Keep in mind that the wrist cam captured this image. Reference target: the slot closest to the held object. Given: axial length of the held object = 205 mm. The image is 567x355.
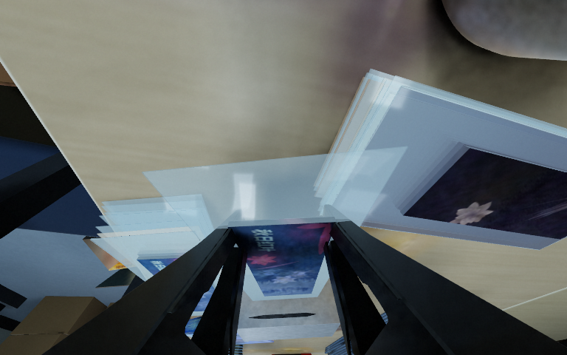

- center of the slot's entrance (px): (282, 315)
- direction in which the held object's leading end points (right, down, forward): [0.02, 0.71, 0.70]
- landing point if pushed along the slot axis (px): (285, 302)
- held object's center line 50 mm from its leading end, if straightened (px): (284, 280)
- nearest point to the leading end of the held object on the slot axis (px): (282, 312)
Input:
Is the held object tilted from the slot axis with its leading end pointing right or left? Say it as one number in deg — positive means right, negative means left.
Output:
0
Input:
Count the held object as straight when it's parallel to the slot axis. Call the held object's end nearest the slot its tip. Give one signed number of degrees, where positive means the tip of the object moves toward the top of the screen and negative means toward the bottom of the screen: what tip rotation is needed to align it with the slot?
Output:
-8
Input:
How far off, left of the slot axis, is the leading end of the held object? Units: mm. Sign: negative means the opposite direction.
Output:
-4
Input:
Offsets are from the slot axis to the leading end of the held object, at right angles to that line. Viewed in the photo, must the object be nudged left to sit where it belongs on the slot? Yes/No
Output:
Yes
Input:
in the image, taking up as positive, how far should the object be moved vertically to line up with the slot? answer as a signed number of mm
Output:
-13 mm
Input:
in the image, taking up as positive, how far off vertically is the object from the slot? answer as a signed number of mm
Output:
+13 mm
